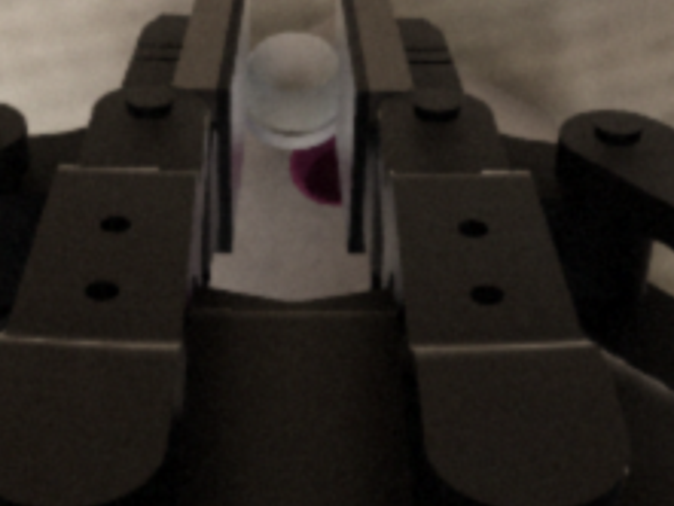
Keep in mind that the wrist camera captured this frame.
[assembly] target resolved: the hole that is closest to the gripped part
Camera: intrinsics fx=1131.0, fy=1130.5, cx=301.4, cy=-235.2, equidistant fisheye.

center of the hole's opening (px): [343, 159]
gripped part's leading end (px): [292, 114]
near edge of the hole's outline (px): [359, 197]
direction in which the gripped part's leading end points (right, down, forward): [-0.02, 0.88, 0.47]
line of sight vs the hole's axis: 34°
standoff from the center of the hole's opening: 18 mm
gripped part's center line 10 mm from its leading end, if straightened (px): [275, 73]
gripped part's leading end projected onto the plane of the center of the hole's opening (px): [320, 176]
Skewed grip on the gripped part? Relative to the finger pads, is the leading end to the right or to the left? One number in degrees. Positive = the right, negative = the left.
0
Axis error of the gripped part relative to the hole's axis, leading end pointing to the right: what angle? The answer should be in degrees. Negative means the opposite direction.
-17
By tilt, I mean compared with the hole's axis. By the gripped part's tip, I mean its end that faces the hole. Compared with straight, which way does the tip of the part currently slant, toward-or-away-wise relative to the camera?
Toward the camera
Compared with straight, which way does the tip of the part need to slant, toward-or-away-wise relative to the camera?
Away from the camera
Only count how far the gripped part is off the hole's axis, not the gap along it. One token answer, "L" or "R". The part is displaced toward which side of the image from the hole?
L
